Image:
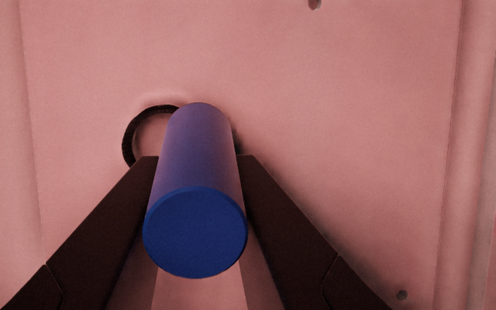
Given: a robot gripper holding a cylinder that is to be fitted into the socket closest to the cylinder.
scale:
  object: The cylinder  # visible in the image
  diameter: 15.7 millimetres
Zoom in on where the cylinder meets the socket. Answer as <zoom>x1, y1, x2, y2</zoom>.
<zoom>110, 60, 350, 300</zoom>
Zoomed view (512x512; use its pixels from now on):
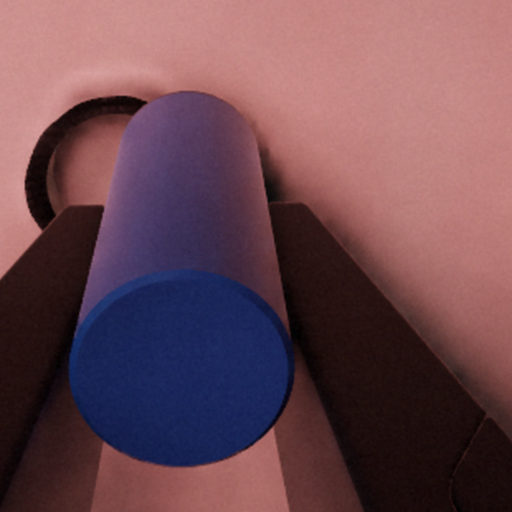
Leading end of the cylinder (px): [188, 157]
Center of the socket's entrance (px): [118, 184]
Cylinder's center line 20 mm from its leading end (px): [187, 221]
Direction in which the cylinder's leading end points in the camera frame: [-0.08, -0.35, 0.93]
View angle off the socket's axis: 13°
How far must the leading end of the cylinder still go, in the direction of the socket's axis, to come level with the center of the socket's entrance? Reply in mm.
Can't tell exactly from nearly end-on: roughly 0 to 12 mm. A look from the side would help.
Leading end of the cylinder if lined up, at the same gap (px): [114, 199]
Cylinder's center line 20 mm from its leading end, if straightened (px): [191, 197]
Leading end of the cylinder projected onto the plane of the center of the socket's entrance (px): [187, 144]
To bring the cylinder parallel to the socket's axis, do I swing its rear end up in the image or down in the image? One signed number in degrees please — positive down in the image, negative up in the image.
-7
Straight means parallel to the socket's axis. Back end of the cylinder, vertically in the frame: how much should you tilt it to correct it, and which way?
7°, up
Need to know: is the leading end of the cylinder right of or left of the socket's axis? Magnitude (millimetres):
8.5 mm right
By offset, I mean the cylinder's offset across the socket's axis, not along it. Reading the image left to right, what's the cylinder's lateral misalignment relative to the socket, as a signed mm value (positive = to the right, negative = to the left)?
+8.5 mm
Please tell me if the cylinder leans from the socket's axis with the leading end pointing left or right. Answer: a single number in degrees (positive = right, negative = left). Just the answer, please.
1
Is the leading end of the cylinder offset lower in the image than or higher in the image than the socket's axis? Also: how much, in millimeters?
4.7 mm higher
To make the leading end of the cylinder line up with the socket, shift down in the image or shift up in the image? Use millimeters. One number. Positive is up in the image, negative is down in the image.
-4.7
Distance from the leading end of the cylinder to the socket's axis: 9.7 mm
